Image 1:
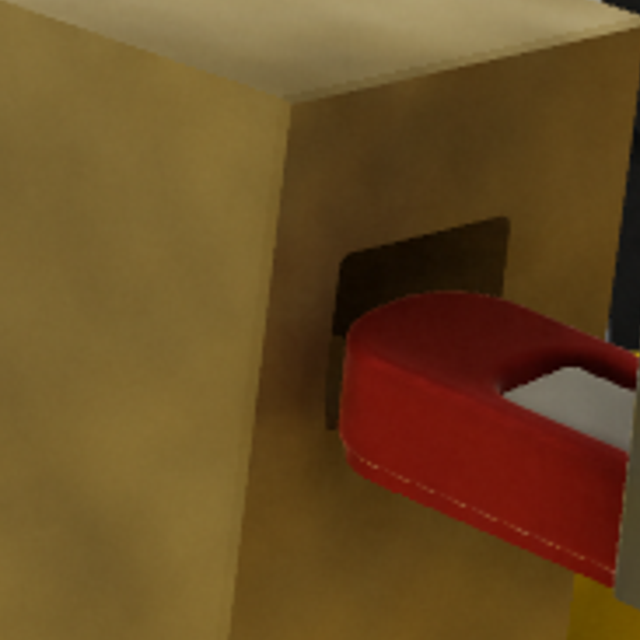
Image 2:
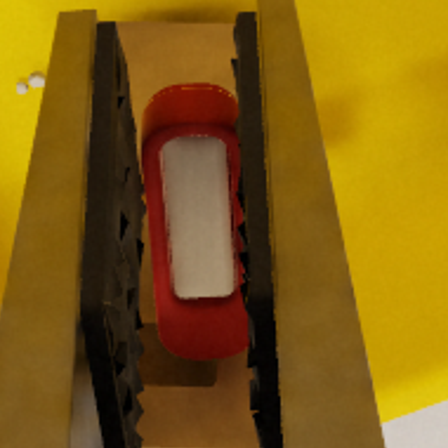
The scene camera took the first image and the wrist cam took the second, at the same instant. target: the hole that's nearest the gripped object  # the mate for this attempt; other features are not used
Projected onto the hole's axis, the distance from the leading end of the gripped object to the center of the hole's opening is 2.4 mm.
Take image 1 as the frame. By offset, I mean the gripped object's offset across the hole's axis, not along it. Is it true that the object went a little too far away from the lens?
No
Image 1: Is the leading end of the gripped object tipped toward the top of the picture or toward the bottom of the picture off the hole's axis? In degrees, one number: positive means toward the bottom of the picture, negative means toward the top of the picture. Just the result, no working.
-3
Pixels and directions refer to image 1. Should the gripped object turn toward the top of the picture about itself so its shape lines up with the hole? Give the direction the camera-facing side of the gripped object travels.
Yes
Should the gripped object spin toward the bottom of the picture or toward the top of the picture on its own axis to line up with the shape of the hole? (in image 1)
Up
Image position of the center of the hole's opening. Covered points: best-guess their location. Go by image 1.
[416, 322]
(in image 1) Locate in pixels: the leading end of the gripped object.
[375, 362]
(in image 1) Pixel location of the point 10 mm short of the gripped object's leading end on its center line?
[517, 424]
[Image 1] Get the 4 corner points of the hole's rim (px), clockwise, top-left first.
[340, 255], [512, 212], [490, 387], [319, 433]
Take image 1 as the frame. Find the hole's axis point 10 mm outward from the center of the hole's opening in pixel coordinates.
[558, 373]
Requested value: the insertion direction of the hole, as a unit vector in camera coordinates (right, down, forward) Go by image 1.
[-0.81, -0.30, 0.51]
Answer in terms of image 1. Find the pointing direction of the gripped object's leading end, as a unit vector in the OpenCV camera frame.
[-0.81, -0.35, 0.48]
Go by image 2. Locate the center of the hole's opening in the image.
[159, 353]
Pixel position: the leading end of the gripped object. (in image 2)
[209, 340]
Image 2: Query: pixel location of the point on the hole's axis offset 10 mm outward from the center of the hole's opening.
[153, 302]
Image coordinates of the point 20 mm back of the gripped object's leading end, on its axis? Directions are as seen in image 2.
[200, 224]
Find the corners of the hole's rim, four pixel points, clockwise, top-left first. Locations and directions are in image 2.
[105, 321], [220, 324], [215, 387], [95, 384]
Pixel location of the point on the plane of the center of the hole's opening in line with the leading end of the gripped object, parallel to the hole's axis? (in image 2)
[209, 351]
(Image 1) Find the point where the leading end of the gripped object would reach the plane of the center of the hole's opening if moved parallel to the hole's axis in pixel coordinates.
[341, 350]
